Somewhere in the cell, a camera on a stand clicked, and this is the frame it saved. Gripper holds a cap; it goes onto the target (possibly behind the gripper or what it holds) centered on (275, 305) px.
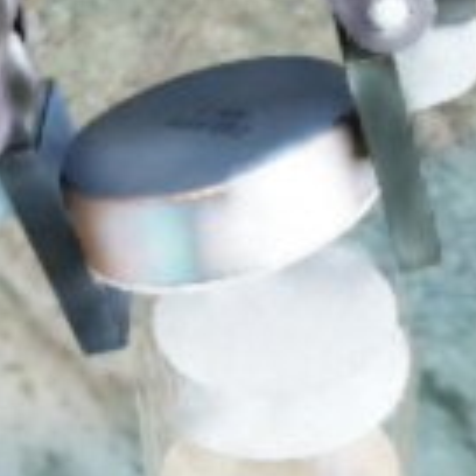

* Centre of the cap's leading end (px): (232, 207)
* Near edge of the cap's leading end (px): (228, 288)
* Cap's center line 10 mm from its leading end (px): (214, 147)
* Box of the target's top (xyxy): [141, 225, 408, 400]
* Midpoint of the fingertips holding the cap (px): (263, 284)
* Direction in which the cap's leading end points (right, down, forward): [0.23, 0.87, 0.43]
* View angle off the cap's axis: 64 degrees
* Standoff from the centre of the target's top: 14.4 mm
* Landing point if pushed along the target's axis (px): (237, 282)
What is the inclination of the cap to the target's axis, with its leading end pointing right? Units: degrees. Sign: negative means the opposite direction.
13
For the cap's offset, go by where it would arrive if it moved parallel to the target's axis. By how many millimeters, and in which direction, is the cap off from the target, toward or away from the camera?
5.8 mm away from the camera
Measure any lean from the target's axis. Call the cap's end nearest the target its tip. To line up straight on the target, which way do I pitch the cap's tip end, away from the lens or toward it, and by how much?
Away from the lens, 8°
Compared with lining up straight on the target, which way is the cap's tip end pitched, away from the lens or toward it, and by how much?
Toward the lens, 8°
